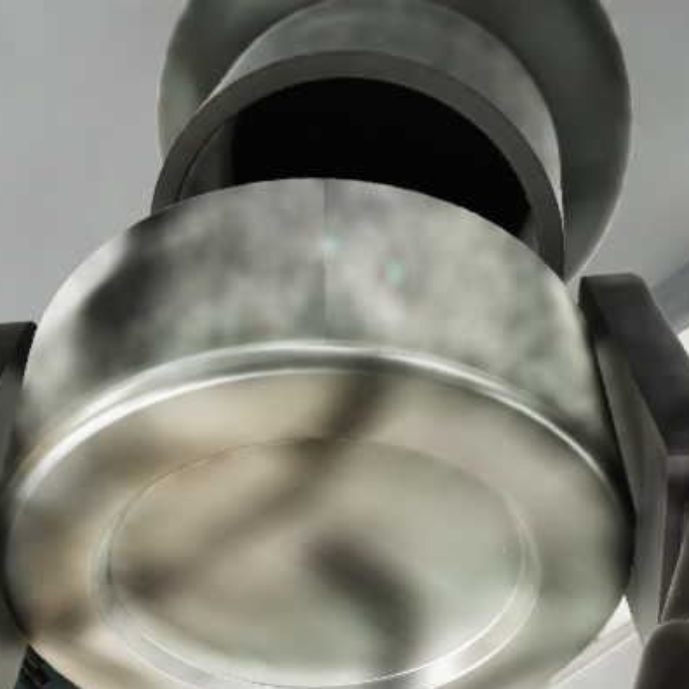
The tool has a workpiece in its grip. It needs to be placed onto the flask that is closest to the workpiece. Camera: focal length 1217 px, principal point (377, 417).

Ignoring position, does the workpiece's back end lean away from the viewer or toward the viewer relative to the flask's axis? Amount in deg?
12.4 degrees away

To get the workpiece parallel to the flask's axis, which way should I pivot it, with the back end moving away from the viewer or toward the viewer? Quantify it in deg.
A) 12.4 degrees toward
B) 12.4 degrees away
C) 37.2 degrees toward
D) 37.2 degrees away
A

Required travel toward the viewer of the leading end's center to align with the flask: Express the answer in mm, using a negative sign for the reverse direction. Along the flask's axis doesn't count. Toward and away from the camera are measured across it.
+5.3

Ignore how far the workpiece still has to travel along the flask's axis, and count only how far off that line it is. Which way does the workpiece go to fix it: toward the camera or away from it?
Toward the camera, 5.3 mm.

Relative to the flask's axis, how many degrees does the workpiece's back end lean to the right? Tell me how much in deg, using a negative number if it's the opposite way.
+12.0

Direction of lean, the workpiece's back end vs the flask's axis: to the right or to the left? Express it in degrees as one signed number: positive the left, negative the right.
-12.0
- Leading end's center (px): (316, 410)
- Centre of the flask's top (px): (353, 263)
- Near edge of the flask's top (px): (413, 58)
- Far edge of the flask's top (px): (303, 434)
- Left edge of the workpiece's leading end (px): (27, 370)
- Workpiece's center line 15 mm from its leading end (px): (318, 524)
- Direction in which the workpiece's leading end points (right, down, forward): [-0.05, -0.71, 0.70]
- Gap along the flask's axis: 25.5 mm
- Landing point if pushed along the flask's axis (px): (347, 304)
